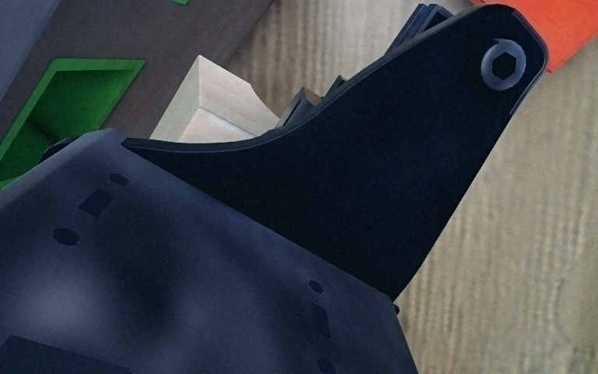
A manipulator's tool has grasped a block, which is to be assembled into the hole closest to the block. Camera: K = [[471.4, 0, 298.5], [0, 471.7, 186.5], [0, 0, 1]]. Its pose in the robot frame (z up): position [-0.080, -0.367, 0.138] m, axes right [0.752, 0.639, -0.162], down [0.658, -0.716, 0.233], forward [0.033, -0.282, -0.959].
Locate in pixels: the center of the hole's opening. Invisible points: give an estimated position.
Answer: (65, 122)
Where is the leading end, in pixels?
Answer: (166, 130)
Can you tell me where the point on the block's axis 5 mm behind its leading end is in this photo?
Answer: (186, 140)
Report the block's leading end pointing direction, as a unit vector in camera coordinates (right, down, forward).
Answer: [-0.80, -0.39, -0.46]
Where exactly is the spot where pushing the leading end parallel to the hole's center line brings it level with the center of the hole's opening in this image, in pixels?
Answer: (99, 72)
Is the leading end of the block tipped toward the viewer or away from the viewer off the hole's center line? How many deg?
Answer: Toward, 24°
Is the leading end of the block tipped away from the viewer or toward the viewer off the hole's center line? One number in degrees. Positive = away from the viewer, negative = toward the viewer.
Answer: -24
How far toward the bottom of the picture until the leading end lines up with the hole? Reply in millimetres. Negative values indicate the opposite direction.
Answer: 13.8
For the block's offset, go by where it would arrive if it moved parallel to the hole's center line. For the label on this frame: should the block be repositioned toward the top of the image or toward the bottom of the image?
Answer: Bottom
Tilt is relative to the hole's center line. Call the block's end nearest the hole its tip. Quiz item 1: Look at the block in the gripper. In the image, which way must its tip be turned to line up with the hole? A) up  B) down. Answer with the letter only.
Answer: A
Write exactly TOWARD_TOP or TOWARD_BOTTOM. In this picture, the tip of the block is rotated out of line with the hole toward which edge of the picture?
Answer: TOWARD_BOTTOM
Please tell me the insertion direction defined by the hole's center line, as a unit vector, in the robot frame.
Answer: [-1.00, 0.00, 0.00]
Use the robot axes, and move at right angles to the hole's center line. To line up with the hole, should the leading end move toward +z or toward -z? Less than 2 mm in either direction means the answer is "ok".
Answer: ok
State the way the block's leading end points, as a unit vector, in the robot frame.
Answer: [-0.87, -0.11, 0.48]
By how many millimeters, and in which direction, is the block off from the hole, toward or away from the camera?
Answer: 6.6 mm toward the camera
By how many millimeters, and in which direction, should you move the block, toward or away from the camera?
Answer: 6.6 mm away from the camera
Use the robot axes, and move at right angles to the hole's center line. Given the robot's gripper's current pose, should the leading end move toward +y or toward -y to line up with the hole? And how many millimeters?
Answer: -y, 15.3 mm
